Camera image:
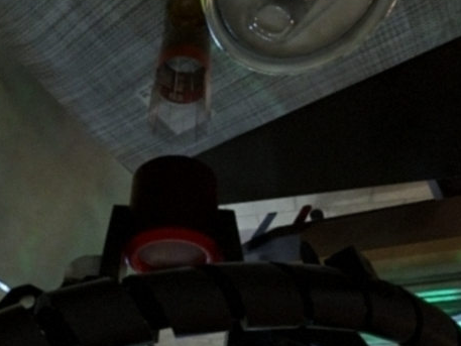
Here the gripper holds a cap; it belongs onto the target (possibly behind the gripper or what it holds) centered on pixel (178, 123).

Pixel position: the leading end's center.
(174, 185)

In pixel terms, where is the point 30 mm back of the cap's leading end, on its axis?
(173, 242)

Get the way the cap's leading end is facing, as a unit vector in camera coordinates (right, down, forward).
[0.02, -0.74, 0.67]

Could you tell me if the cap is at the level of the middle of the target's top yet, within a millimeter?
no

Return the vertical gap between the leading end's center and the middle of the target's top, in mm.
38.3 mm

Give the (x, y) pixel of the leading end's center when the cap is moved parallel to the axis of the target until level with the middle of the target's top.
(179, 127)

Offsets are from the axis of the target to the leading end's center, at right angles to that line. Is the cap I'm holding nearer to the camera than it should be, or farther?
It's farther than it should be.

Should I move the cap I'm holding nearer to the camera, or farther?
I should move it nearer.

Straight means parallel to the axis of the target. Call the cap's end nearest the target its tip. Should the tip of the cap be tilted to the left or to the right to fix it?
The tip should be tilted to the right.

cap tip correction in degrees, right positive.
3.1

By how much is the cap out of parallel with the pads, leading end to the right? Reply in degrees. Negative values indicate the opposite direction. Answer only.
-1.1

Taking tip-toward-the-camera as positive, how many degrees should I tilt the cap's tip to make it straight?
3.0 degrees

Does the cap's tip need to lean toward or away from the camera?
It needs to lean toward the camera.

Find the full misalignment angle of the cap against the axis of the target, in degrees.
4.3°

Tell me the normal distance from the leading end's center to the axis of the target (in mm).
2.4 mm
